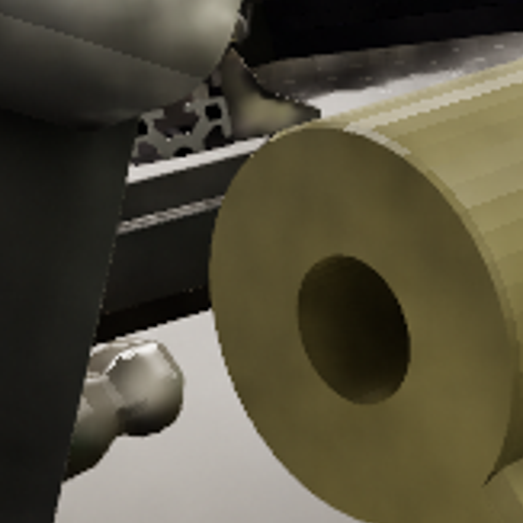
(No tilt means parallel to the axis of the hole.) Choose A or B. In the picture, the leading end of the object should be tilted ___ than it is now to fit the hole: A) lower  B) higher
A
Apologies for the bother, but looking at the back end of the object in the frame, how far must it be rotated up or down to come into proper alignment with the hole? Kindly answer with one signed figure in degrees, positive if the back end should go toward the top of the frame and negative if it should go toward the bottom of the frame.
+4°
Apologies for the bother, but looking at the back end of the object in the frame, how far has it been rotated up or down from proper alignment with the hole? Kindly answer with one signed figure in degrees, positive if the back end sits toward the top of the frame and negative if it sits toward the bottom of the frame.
-4°
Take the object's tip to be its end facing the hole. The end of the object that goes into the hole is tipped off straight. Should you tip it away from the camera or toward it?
away
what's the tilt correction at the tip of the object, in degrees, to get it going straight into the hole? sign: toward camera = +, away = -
-6°
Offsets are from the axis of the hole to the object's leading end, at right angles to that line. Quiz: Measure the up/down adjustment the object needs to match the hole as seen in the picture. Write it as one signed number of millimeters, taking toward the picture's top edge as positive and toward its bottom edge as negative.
-2.1 mm
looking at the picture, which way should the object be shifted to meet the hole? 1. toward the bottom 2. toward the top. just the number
1
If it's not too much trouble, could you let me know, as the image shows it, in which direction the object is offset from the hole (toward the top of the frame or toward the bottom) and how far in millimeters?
Toward the top of the frame, 2.1 mm
